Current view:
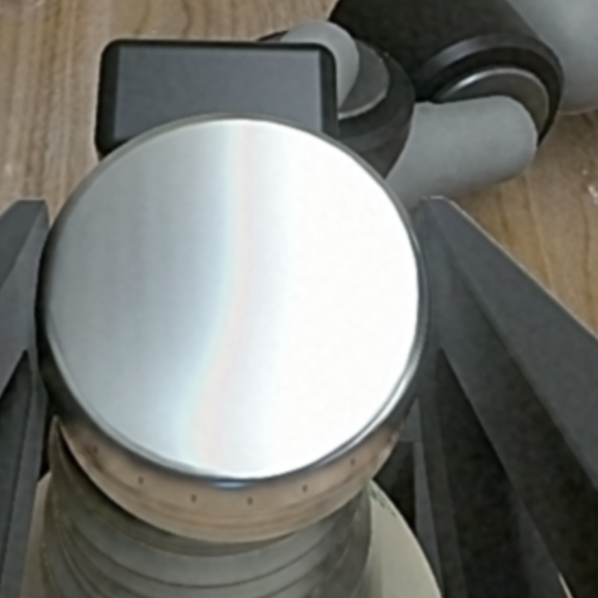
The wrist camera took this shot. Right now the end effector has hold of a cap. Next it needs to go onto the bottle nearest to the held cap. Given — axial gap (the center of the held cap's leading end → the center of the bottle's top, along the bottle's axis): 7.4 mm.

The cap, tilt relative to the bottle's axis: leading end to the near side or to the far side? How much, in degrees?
19° to the far side
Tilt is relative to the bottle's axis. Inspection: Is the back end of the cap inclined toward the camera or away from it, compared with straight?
The back end is inclined 19° toward the camera.
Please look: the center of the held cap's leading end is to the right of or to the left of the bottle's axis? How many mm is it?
2.2 mm right
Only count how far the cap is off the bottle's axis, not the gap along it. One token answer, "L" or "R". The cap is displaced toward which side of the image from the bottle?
R
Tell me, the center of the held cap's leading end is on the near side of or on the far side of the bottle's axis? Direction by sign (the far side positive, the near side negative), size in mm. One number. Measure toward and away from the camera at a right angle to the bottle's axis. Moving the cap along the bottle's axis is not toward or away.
1.0
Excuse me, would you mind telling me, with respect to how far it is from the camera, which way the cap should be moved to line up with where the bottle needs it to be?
Nearer the camera
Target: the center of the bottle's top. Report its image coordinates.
(210, 396)
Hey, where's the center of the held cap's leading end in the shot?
(232, 343)
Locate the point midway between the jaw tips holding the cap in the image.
(233, 245)
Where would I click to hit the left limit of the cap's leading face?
(48, 340)
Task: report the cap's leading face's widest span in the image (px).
368
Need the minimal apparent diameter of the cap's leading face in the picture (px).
361
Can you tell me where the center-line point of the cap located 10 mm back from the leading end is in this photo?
(233, 307)
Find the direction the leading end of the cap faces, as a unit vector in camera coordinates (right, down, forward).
[-0.02, 0.60, 0.80]
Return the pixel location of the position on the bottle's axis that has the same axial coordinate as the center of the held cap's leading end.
(211, 351)
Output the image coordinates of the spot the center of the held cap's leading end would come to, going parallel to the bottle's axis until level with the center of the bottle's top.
(230, 388)
